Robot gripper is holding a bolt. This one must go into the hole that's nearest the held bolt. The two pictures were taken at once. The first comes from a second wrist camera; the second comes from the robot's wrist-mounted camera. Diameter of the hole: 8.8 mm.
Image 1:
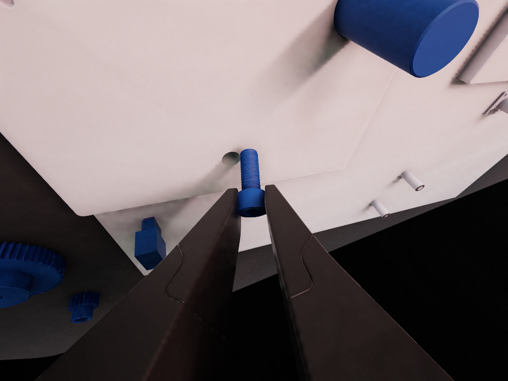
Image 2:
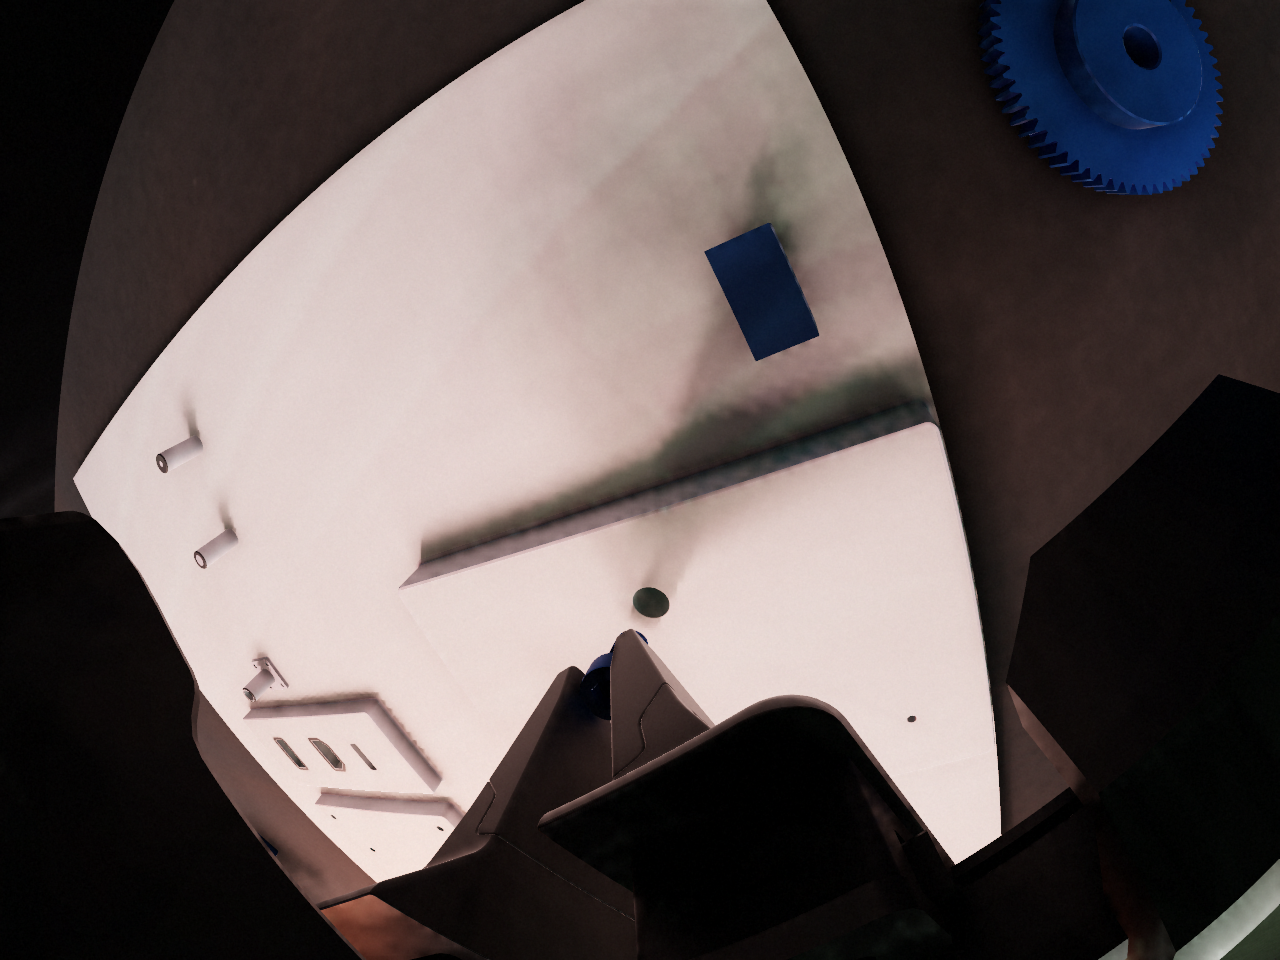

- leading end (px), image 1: x=248, y=154
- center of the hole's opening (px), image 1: x=231, y=159
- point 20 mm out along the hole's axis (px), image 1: x=241, y=189
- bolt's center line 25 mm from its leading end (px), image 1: x=252, y=204
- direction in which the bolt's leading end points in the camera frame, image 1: [-0.06, -0.90, 0.43]
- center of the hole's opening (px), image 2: x=650, y=603
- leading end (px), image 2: x=632, y=644
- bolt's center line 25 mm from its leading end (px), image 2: x=612, y=687
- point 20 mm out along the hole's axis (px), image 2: x=630, y=655
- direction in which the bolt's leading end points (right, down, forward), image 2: [0.15, -0.10, 0.98]
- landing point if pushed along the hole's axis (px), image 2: x=637, y=630
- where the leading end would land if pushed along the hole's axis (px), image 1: x=245, y=146

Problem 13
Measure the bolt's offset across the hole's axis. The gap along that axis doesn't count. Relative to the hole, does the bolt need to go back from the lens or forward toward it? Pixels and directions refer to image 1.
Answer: Back from the lens, 4.5 mm.

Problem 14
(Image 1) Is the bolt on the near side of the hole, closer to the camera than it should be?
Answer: Yes

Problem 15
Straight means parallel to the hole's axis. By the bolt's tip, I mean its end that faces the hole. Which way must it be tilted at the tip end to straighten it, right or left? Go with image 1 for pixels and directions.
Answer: left

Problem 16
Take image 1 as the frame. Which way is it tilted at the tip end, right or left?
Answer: right

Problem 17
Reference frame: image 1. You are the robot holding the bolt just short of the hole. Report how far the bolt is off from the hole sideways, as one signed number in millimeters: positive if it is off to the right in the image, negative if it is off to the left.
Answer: +8.7 mm

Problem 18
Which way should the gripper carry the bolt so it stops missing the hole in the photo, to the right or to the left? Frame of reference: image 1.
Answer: It should carry it to the left.

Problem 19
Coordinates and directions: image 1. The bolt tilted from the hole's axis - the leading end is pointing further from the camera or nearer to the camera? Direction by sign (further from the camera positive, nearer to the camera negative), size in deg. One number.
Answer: -11.0

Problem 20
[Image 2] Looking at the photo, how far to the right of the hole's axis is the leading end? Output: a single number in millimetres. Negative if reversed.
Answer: -0.7
